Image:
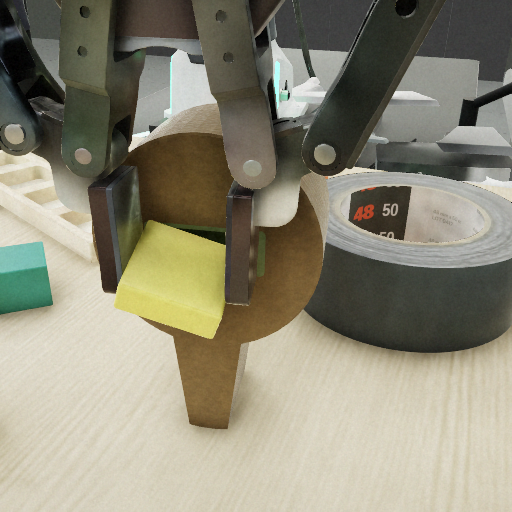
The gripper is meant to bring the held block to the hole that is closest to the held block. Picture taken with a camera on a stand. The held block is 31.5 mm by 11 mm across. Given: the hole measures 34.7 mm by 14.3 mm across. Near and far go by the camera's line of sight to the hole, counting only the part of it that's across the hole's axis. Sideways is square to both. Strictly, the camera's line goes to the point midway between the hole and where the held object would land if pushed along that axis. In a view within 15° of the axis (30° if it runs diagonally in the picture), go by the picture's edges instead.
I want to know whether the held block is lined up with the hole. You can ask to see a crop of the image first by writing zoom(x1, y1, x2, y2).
zoom(70, 190, 280, 400)
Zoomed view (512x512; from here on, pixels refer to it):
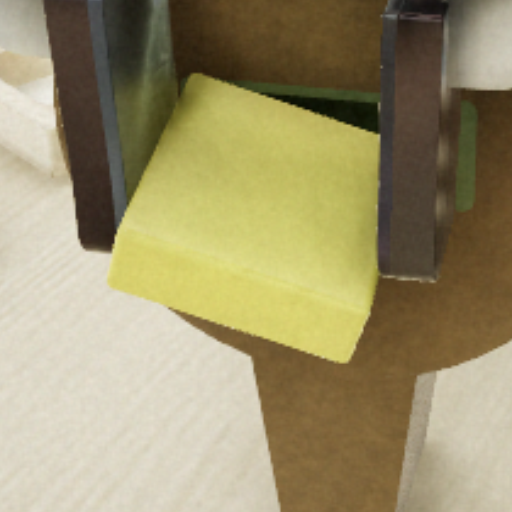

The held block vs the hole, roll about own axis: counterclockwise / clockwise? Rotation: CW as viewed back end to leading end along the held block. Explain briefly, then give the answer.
Across its leading end, its midline runs from (184,96) to (403,171)
Matched to the hole, that would run from (183,124) to (407,143)
So it's rolled about 19° clockwise
So: Clockwise

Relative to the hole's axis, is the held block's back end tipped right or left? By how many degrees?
Right, 7 degrees

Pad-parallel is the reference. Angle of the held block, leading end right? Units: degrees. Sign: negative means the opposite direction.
0

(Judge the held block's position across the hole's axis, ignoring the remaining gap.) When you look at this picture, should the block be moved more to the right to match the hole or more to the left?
right

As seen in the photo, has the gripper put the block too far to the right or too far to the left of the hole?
It has put it too far to the left.

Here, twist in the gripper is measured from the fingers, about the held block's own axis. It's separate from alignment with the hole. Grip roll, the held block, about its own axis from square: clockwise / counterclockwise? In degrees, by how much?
Clockwise, 18 degrees

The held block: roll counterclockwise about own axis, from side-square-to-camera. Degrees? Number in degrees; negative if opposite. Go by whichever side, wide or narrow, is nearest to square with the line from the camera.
1

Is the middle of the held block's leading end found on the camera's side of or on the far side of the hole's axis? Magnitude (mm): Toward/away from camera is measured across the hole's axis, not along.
Camera's side, 1.8 mm

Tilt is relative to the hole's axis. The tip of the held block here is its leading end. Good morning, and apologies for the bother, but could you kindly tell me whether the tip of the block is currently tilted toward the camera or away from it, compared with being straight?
Toward

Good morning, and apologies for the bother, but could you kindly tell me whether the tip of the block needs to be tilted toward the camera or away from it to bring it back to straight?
Away
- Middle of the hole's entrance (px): (327,144)
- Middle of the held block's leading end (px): (294,134)
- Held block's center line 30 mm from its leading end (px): (238,290)
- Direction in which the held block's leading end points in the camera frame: [0.15, -0.65, 0.75]
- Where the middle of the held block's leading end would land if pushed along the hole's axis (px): (303,118)
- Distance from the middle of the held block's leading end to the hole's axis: 4.9 mm
